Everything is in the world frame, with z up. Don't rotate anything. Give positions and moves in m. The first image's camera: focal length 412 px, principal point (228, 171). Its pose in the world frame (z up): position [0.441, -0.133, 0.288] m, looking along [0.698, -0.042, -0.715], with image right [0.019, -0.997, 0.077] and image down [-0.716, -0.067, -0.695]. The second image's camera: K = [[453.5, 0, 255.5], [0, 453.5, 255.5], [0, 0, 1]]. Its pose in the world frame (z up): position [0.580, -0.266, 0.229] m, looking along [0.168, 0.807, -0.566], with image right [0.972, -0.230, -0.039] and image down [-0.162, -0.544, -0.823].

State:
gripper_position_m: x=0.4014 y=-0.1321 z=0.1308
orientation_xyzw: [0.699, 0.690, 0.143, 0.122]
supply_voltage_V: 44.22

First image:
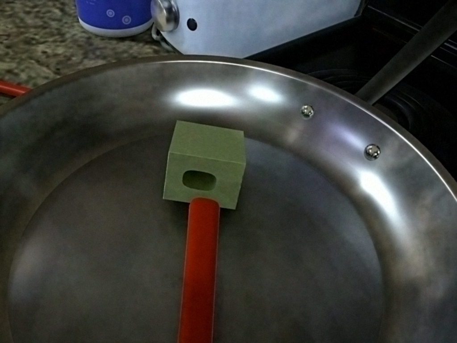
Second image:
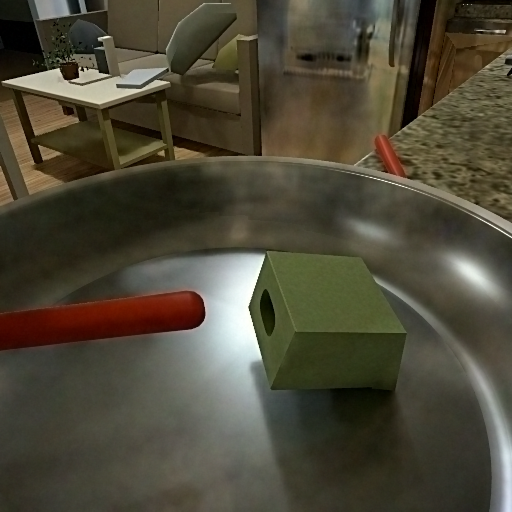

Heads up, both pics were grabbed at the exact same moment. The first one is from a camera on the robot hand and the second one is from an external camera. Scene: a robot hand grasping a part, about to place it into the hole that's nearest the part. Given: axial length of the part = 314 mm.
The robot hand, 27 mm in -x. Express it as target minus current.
x=-0.0270 y=0.0000 z=0.0000
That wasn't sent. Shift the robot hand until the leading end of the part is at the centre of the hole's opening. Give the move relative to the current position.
x=0.0259 y=0.0046 z=-0.0125
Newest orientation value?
[0.699, 0.690, 0.143, 0.122]
